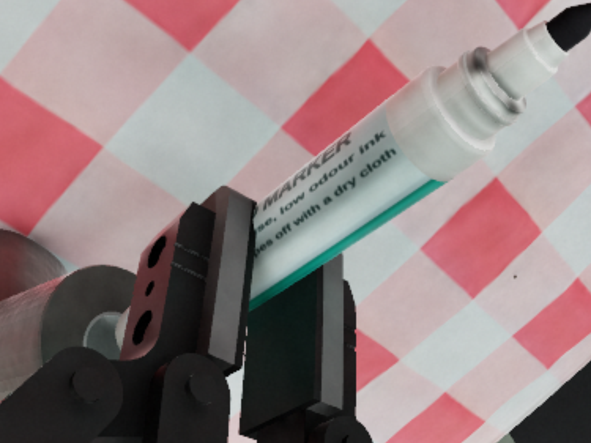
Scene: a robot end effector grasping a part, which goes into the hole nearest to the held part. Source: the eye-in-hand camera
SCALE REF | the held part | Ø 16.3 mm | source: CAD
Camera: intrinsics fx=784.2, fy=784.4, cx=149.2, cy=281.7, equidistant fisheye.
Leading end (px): (142, 339)
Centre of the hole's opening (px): (115, 350)
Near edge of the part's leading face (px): (115, 346)
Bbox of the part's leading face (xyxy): [113, 309, 169, 370]
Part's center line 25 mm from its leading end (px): (198, 299)
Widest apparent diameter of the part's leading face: 65 px
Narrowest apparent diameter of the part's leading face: 52 px
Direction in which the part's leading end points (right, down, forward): [-0.49, 0.40, 0.77]
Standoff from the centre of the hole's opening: 0.0063 m
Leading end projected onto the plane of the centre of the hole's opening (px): (126, 343)
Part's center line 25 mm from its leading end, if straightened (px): (213, 321)
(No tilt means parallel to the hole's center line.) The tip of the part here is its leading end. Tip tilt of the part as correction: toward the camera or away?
As correction, the tip should be tilted 5° toward the camera.
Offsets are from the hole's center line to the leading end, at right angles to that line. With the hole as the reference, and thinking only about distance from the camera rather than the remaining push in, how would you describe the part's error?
Further from the camera than the target
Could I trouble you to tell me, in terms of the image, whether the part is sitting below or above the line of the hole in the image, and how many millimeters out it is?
Above, 1.0 mm
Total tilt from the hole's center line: 13 deg
